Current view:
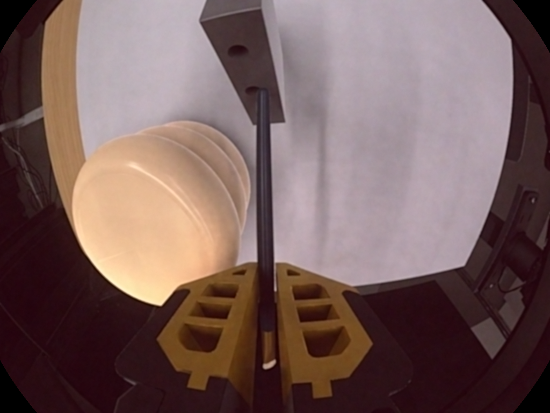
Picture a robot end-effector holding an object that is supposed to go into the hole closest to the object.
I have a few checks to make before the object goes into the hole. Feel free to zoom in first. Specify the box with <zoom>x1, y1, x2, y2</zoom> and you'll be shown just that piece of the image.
<zoom>210, 40, 340, 170</zoom>
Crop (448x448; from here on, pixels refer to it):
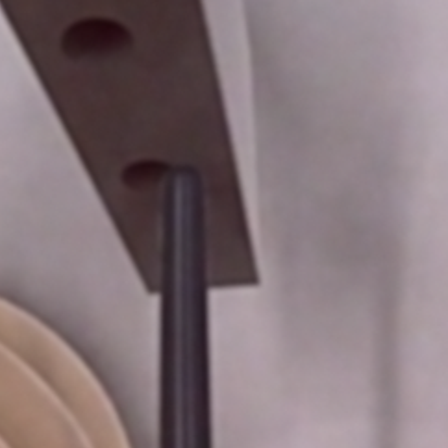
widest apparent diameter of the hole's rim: 59 px
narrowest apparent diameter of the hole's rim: 34 px

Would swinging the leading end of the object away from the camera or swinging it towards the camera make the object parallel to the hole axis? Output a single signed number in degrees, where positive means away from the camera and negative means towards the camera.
25

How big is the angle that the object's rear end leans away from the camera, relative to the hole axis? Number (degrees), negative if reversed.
25
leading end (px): x=183, y=165
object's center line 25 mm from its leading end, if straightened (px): x=183, y=392
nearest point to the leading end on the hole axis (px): x=149, y=201
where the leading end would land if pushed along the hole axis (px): x=183, y=140
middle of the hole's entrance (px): x=149, y=176
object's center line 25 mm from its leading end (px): x=185, y=406
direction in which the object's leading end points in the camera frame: [0.00, -0.95, -0.32]

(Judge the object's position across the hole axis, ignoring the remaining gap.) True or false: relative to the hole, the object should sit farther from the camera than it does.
True

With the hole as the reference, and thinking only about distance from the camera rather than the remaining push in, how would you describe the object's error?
Closer to the camera than the target
